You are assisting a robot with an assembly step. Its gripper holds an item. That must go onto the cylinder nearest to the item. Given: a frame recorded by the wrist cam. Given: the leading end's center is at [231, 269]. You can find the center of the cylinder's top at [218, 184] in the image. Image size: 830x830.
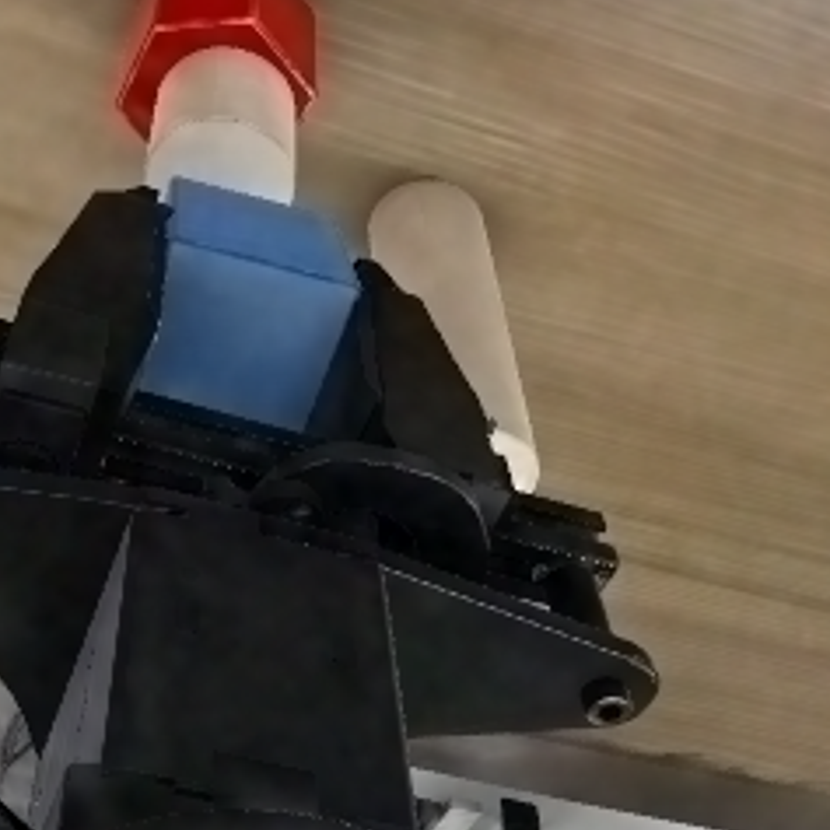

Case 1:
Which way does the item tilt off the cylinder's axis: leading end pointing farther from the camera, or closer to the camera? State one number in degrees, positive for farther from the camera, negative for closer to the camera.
15
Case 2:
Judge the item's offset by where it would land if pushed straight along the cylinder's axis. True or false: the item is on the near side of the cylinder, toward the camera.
True
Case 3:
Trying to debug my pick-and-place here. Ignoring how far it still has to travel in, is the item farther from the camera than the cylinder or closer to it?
Closer
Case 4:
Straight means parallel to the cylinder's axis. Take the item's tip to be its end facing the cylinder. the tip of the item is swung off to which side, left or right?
left
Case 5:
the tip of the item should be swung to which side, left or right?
right
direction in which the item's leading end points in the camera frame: [-0.04, -0.41, 0.91]
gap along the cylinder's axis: 0.0329 m
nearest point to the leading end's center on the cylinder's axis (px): [207, 291]
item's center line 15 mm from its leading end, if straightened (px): [226, 326]
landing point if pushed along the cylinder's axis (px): [239, 164]
